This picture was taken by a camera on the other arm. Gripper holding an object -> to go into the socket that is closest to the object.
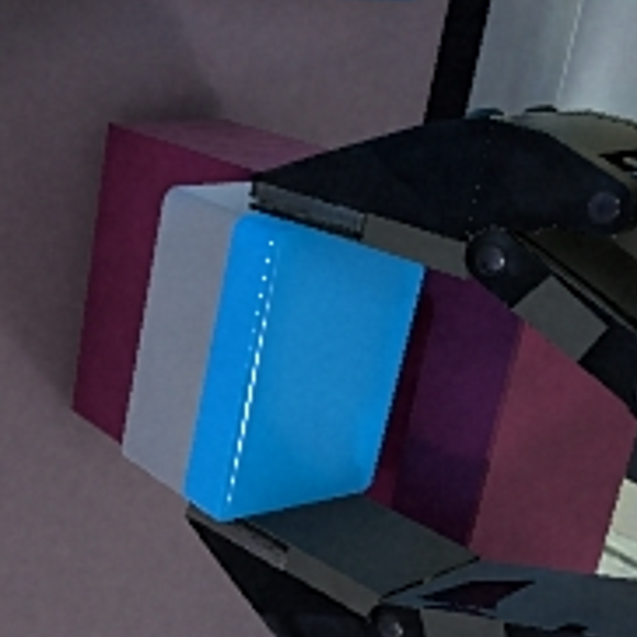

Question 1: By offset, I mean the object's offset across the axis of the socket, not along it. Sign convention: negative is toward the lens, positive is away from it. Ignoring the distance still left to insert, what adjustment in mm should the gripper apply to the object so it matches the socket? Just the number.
12.1

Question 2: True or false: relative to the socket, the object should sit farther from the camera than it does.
True

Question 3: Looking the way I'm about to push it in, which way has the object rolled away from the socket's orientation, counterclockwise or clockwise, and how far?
Clockwise, 2°.

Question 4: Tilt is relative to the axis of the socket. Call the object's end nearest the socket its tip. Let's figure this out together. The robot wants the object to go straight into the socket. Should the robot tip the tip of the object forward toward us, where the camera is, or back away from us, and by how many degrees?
Forward toward us, 3 degrees.

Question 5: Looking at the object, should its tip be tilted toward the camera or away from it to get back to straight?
toward

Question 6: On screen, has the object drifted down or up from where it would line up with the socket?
Up

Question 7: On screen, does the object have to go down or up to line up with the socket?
Down

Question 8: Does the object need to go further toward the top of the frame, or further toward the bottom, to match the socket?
Further toward the bottom
